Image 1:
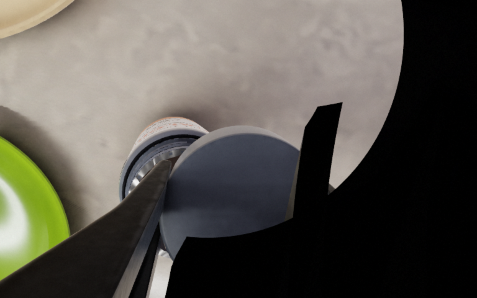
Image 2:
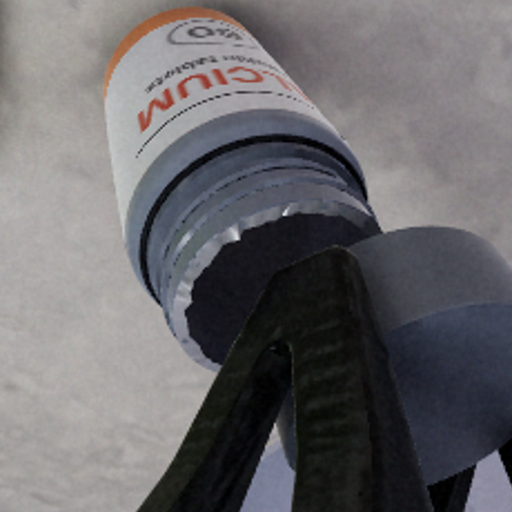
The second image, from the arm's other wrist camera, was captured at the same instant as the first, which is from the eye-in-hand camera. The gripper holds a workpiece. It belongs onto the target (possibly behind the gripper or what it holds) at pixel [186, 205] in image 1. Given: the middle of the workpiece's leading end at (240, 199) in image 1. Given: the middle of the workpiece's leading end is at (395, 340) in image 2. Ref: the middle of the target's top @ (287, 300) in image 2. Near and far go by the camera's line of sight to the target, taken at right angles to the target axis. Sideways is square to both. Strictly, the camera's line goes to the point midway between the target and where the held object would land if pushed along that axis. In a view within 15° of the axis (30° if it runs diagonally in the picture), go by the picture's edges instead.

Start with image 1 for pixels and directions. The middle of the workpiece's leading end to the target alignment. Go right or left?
Left

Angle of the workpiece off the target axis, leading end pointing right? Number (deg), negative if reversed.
+8

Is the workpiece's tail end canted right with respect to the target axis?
No
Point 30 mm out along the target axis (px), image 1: (195, 239)
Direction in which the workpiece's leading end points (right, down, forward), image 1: [-0.09, -0.17, 0.98]
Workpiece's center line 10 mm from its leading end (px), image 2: (415, 381)
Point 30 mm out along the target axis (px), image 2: (360, 440)
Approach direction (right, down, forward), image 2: [-0.44, -0.67, 0.59]
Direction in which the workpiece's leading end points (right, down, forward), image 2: [-0.33, -0.66, 0.68]
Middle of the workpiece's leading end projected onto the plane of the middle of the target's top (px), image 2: (370, 302)
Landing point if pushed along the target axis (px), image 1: (234, 190)

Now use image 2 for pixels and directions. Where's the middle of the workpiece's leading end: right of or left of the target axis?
Right

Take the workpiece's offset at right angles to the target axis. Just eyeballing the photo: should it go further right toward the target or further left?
It should go further left.
